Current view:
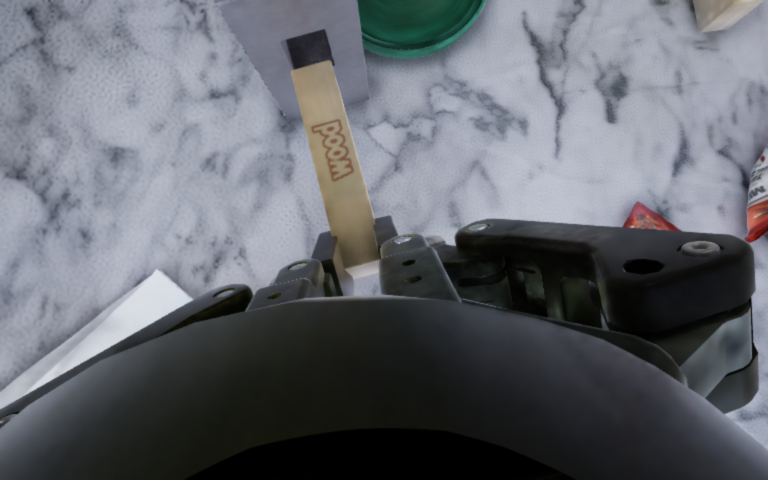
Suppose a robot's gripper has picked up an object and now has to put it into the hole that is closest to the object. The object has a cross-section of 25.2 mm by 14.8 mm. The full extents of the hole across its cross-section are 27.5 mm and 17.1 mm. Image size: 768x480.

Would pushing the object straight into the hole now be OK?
No. Swing the object's tail end 6.4 deg farther from the camera, pivoting on its leading end. Move the object 2.9 mm farther from the camera. Then guide it straight in.
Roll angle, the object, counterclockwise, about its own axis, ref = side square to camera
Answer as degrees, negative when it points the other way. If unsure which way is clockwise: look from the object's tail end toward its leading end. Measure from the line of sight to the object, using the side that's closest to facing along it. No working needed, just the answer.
3.4
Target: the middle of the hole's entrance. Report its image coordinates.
(309, 54)
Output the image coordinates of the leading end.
(317, 83)
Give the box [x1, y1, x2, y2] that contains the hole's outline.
[279, 28, 335, 76]
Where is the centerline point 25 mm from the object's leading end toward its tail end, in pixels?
(332, 142)
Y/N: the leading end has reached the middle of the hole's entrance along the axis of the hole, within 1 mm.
no
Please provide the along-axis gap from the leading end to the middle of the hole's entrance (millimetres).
13.8
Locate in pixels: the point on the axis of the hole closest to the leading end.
(318, 86)
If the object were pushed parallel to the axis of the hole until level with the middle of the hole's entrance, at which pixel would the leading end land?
(308, 50)
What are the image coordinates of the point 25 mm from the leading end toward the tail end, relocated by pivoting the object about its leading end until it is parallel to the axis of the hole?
(334, 144)
